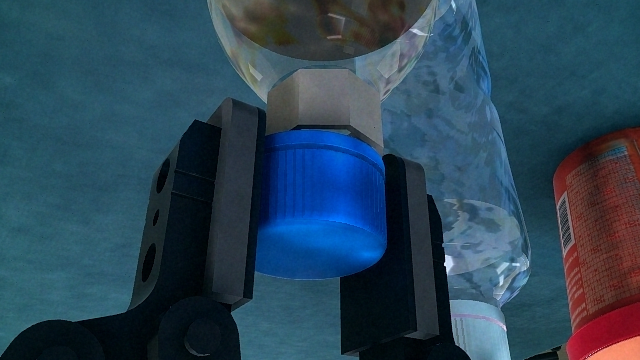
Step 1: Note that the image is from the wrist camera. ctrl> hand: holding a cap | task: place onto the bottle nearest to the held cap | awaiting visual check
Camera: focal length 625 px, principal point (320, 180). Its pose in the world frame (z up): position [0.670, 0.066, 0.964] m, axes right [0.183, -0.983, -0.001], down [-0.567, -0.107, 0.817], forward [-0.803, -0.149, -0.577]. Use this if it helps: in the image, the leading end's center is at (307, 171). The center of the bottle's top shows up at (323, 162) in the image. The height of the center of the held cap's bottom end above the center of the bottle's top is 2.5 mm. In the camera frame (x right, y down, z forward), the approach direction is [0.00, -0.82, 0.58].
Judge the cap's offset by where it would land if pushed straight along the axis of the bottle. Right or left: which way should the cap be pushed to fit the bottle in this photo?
It should be pushed to the right.
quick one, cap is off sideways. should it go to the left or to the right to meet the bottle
to the right
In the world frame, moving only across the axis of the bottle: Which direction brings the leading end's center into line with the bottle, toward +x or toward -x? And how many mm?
+x, 0.2 mm
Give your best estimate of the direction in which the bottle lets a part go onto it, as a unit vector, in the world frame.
[0.00, 0.00, -1.00]
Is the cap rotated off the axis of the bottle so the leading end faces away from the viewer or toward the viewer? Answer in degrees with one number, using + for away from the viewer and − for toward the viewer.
-6
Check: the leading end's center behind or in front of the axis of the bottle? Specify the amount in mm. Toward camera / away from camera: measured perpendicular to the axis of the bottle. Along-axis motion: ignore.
In front, 0.3 mm
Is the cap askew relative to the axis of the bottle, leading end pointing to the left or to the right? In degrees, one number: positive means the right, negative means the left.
0
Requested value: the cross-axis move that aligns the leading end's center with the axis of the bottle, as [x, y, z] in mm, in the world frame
[0.2, -3.1, 0.0]
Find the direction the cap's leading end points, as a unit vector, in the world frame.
[0.10, 0.02, -0.99]
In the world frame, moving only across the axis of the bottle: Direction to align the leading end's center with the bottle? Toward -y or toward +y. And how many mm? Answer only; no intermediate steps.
-y, 3.1 mm
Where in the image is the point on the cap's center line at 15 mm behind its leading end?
(307, 240)
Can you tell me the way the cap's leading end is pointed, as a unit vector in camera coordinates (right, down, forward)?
[0.00, -0.87, 0.49]
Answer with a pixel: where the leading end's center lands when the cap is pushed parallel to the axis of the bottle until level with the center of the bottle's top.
(307, 161)
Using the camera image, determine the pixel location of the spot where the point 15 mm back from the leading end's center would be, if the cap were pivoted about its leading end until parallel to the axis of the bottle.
(306, 236)
